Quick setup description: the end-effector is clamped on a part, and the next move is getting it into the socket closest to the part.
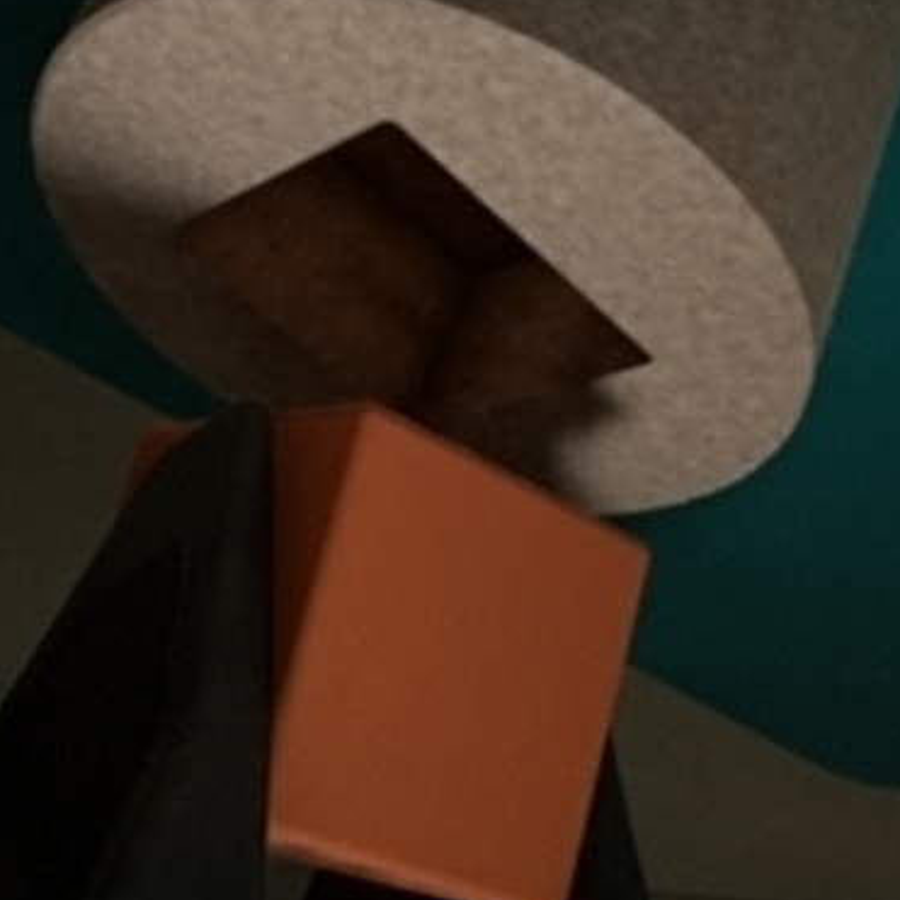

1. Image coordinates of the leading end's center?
(391, 482)
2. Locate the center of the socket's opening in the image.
(401, 294)
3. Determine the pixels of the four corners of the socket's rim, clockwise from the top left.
(162, 231), (390, 116), (658, 362), (410, 430)
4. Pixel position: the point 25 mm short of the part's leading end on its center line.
(305, 793)
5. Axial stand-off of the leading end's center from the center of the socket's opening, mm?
15.5 mm
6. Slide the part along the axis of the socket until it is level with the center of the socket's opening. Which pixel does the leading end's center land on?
(457, 326)
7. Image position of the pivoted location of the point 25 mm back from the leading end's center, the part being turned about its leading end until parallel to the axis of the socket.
(271, 768)
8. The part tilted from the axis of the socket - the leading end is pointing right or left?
left
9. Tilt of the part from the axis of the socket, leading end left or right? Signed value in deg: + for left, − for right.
7.4
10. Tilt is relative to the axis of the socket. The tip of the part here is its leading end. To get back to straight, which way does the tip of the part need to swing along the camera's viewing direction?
Away from the camera
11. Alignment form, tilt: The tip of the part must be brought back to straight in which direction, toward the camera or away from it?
The tip must be brought back 11.9° away from the camera.
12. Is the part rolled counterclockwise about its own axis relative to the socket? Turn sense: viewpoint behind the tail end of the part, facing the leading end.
no
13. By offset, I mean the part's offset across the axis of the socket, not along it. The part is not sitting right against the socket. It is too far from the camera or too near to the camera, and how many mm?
Too far from the camera, by 1.2 mm.
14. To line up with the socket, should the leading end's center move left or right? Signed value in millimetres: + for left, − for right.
5.2
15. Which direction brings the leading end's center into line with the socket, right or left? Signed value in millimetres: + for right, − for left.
-5.2
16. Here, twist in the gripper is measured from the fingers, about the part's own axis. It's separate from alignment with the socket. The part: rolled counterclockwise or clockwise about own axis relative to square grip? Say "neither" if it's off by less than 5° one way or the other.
neither
